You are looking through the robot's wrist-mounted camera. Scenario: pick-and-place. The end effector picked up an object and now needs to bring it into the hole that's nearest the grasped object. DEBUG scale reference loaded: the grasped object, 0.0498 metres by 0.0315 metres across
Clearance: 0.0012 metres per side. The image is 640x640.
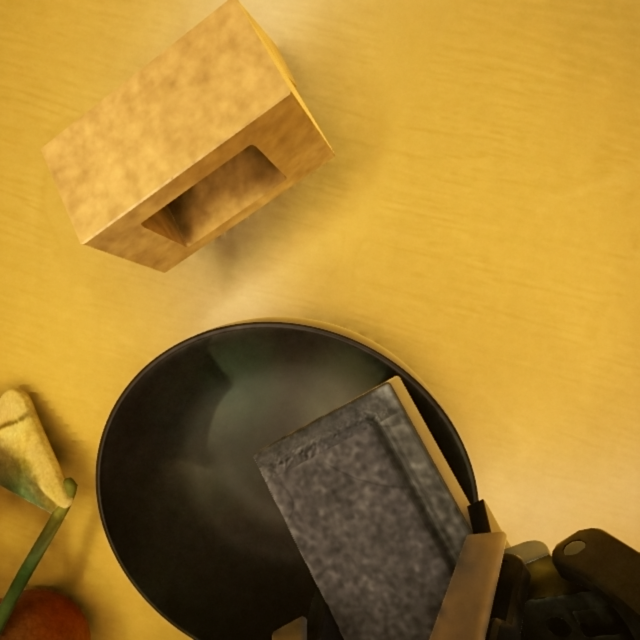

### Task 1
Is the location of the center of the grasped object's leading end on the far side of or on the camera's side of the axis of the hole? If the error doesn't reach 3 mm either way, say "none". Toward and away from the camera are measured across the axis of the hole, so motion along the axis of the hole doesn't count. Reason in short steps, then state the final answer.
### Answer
Leading end at [328, 412], hole at [216, 200]
Gap along the axis ≈ 93.3 mm
Pushed straight in, it lands at [214, 192]
Its miss has a component of 8.4 px towards the camera
Scale that way ≈ 1.41 px/mm
Offset = 8.4 / 1.41 = 6.0 mm
Final answer: Camera's side
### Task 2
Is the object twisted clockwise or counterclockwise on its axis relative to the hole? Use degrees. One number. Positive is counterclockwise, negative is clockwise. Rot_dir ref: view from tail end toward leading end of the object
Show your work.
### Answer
Across its leading end, its midline runs from [266, 446] to [393, 377]
Matched to the hole, that would run from [266, 445] to [393, 377]
So it's rolled about 1° clockwise
Final answer: -1
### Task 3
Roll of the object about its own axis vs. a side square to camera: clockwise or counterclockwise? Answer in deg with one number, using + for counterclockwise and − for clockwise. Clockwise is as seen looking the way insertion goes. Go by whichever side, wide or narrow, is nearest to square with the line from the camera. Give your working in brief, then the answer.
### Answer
Across its leading end, its midline runs from [266, 446] to [393, 377]
Square to the camera, that would run from [261, 448] to [393, 377]
So it's rolled about 15° counterclockwise
Final answer: 15
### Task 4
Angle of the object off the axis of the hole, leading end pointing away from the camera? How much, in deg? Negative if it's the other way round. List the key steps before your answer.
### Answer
Leading end at [328, 412]
50 mm back along its center line: [402, 552]
If it were straight, that would be at [403, 557]
The difference has a component of 3.3 px away from the camera
At about 0.55 px/mm, that's 3.3 / 0.55 = 6.0 mm
Its tail end leans asin(6.0 / 50) = 7° that way, so its leading end points towards the camera
Final answer: -7
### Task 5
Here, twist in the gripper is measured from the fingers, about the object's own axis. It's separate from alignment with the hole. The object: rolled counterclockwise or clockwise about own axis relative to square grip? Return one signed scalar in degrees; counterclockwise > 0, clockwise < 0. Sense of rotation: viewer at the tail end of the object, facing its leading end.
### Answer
-1
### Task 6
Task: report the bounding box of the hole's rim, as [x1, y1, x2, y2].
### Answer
[138, 142, 287, 247]
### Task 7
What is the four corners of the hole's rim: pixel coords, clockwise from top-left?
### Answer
[138, 224], [252, 142], [287, 178], [187, 247]
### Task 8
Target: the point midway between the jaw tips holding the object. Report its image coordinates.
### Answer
[416, 558]
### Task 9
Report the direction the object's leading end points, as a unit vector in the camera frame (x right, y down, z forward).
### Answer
[-0.47, -0.87, 0.14]
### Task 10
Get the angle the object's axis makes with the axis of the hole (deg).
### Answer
7
